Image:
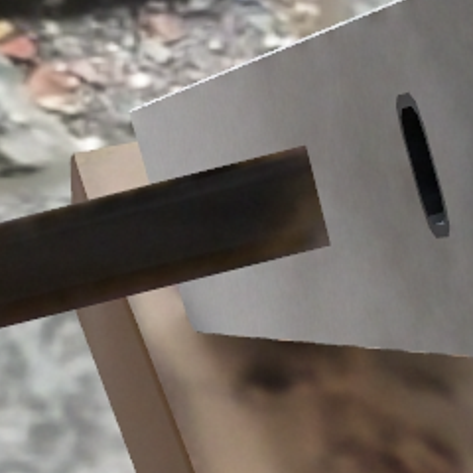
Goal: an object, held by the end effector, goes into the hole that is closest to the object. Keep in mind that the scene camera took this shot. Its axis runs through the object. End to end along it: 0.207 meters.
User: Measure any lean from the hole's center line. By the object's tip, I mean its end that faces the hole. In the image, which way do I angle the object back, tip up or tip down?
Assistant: Tip up
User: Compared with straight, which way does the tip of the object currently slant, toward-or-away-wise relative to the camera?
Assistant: Toward the camera
